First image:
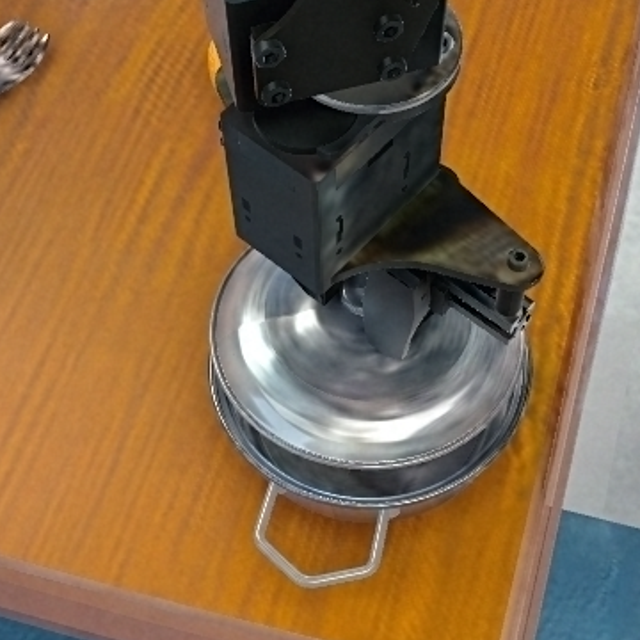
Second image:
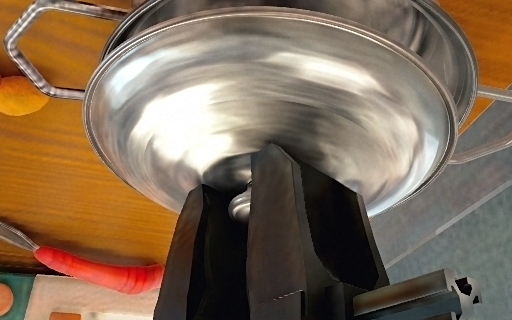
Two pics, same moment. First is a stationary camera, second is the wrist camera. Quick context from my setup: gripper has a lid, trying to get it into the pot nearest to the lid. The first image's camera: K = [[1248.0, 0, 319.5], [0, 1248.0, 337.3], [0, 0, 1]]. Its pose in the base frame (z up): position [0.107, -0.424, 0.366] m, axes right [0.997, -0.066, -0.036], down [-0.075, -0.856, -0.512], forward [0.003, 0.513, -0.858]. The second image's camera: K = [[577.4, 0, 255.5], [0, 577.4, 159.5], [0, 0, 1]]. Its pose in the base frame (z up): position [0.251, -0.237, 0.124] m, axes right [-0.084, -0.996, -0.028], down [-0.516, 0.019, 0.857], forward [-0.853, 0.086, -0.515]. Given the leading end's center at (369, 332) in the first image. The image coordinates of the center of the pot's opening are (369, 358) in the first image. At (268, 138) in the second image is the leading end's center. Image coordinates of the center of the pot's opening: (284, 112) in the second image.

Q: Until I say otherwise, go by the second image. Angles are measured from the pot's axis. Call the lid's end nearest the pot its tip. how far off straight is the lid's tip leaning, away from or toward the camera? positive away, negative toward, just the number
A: +2°

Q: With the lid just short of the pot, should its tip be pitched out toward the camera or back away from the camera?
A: Out toward the camera

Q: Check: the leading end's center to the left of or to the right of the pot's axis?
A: left

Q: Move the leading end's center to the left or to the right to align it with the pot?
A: right

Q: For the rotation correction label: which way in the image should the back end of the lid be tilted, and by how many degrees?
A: Right, 2°

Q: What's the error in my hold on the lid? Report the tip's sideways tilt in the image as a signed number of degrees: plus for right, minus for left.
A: 2°
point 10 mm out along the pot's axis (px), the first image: (369, 341)
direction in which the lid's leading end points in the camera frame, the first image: [0.01, 0.54, 0.84]
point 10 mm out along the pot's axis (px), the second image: (284, 143)
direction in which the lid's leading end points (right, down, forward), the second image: [0.07, -0.84, 0.54]
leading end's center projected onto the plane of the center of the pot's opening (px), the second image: (269, 111)
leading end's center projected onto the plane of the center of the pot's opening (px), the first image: (369, 346)
